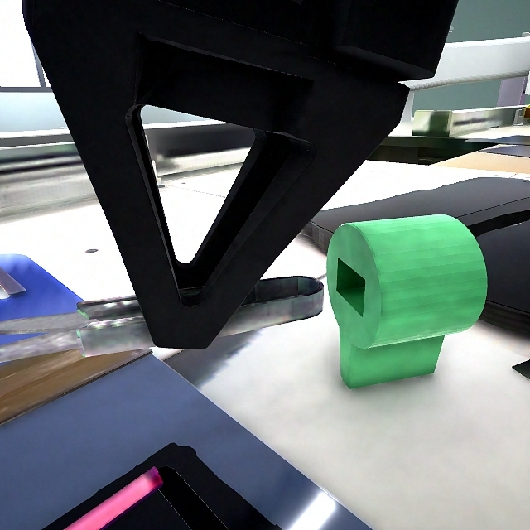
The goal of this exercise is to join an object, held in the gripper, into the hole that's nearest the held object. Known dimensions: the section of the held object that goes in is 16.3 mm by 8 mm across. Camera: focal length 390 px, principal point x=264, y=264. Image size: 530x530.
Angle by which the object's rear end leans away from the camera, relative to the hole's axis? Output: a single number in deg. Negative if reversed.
0
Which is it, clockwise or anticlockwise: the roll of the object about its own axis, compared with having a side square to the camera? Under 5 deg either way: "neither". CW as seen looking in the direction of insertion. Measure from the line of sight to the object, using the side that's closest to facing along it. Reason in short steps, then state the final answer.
Across its leading end, its midline runs from x=321, y=304 to x=322, y=281
Square to the camera, that would run from x=324, y=305 to x=320, y=280
So it's rolled about 27° clockwise
Answer: clockwise
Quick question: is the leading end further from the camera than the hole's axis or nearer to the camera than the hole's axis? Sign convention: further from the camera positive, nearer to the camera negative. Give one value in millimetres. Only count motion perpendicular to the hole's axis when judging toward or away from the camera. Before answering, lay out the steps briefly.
Leading end at x=322, y=292, hole at x=349, y=285
Gap along the axis ≈ 15.3 mm
Pushed straight in, it lands at x=365, y=287
Its miss has a component of 15.8 px nearer to the camera
Scale that way ≈ 1.26 px/mm
Offset = 15.8 / 1.26 = 12.5 mm
Answer: -12.5
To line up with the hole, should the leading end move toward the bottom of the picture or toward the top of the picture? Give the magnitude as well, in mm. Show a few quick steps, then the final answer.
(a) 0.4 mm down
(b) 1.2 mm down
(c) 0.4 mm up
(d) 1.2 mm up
Leading end at x=322, y=292, hole at x=349, y=285
Gap along the axis ≈ 15.3 mm
Pushed straight in, it lands at x=365, y=287
Its miss has a component of 3.4 px toward the bottom of the picture
Scale that way ≈ 2.92 px/mm
Offset = 3.4 / 2.92 = 1.2 mm
Answer: d
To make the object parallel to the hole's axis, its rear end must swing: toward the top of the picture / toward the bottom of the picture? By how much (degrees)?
0 deg
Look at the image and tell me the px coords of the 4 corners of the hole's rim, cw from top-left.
x=337, y=257, x=365, y=280, x=362, y=317, x=336, y=290
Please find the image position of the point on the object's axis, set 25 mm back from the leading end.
x=245, y=303
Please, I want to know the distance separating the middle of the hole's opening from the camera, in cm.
14.4 cm
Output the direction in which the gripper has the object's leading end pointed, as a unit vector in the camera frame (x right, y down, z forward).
[0.97, -0.12, 0.21]
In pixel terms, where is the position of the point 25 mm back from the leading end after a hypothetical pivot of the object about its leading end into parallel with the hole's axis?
x=245, y=303
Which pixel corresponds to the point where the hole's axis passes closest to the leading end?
x=309, y=291
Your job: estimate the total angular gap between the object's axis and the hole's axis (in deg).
0 deg
